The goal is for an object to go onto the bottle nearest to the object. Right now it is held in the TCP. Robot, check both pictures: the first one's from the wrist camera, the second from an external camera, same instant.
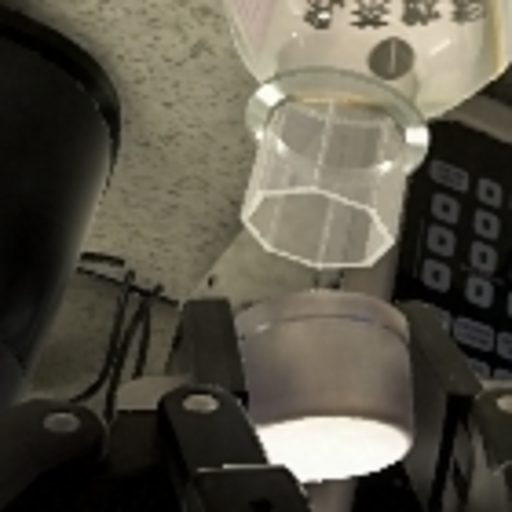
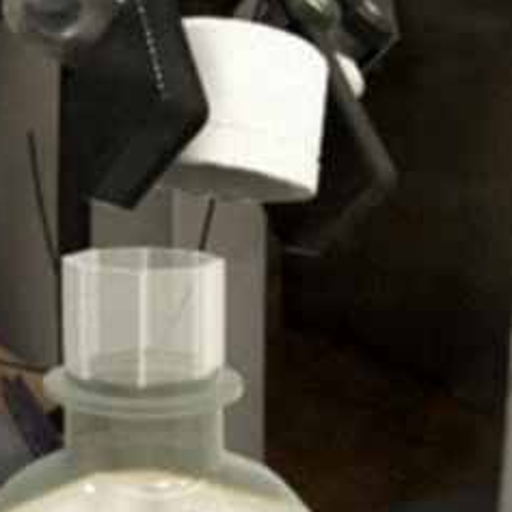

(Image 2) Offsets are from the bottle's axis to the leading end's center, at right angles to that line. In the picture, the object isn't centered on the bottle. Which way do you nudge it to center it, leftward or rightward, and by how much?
Leftward, 10.8 mm
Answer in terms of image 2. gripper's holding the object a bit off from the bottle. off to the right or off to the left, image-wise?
to the right
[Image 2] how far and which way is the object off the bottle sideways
10.8 mm right
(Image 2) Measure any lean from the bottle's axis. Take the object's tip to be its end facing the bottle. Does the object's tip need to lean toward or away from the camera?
It needs to lean away from the camera.
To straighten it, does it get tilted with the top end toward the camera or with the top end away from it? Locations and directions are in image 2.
Top toward
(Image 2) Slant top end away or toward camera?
toward
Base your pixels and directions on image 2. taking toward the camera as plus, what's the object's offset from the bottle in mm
+7.6 mm
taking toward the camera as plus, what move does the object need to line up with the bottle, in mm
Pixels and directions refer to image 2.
-7.6 mm
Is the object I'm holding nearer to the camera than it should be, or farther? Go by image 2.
It's nearer than it should be.
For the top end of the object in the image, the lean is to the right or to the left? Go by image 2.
right
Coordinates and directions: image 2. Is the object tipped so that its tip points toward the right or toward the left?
Its tip points toward the left.
